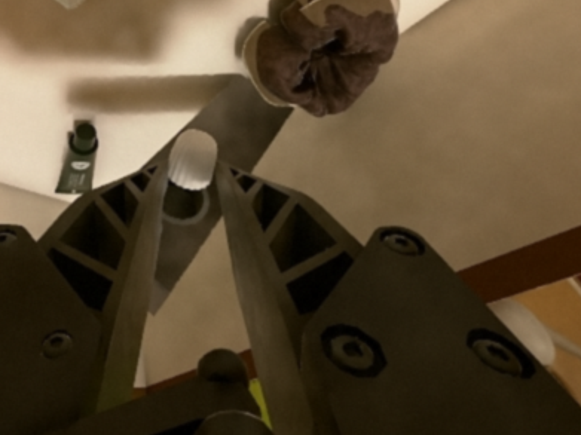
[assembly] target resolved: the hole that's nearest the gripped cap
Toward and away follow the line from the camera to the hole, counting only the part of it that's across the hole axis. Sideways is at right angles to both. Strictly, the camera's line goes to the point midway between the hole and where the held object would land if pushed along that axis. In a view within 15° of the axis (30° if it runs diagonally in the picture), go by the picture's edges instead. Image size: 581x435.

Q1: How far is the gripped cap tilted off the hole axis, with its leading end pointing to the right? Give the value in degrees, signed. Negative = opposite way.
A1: 8
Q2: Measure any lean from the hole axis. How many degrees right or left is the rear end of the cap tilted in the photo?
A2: 8° left.
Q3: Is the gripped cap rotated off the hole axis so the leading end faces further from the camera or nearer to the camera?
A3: nearer
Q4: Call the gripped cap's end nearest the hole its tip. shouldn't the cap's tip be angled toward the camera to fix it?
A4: no
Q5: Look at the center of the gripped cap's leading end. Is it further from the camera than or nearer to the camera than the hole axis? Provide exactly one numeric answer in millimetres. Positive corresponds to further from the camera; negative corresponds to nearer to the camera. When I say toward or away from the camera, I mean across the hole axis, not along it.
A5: 0.3
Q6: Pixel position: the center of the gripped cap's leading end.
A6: (188, 172)
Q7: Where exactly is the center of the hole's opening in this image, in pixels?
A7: (178, 194)
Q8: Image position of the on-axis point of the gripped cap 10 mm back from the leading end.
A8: (195, 148)
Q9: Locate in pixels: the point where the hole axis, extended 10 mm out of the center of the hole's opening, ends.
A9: (187, 178)
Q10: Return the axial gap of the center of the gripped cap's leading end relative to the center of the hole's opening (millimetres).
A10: 12.6
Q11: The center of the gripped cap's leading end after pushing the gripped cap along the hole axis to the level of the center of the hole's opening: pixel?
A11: (178, 193)
